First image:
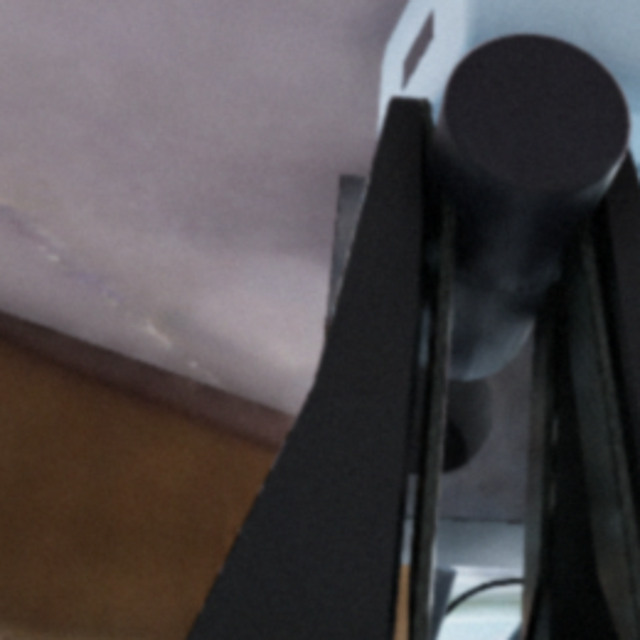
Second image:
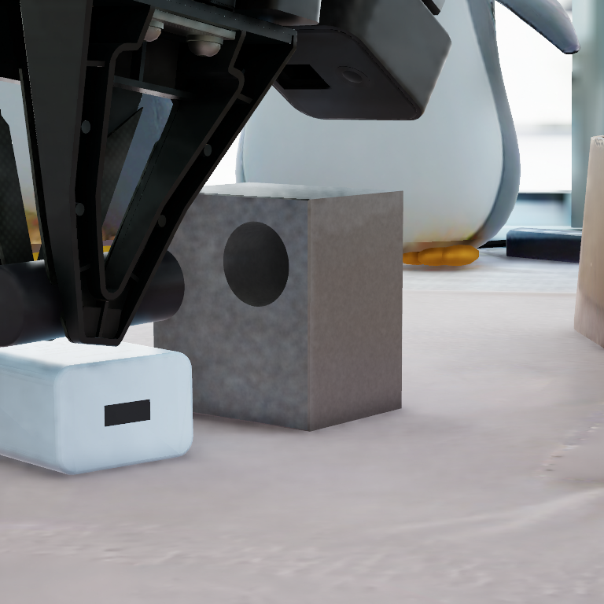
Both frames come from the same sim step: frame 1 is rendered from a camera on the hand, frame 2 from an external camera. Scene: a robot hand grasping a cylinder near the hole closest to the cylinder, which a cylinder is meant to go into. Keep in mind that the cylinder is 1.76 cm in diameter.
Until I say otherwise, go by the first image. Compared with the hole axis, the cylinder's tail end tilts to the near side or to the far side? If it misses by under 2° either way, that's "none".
none
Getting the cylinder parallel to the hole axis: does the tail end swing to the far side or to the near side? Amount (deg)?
Near side, 1°
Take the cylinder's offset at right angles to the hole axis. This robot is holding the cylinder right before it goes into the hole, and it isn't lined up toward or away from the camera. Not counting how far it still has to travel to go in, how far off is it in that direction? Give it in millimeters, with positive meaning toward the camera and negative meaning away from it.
-1.7 mm
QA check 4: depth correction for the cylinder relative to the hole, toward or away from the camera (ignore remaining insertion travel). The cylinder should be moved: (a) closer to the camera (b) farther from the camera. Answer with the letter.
a
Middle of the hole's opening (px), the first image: (426, 407)
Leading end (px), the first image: (460, 317)
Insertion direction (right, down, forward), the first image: [-0.18, 0.48, 0.86]
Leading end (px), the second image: (159, 283)
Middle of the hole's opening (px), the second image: (255, 264)
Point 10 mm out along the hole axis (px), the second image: (229, 267)
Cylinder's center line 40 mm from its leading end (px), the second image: (33, 301)
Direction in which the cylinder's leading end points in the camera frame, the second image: [0.63, -0.11, 0.77]
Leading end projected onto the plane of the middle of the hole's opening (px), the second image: (253, 270)
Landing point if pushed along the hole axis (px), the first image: (431, 397)
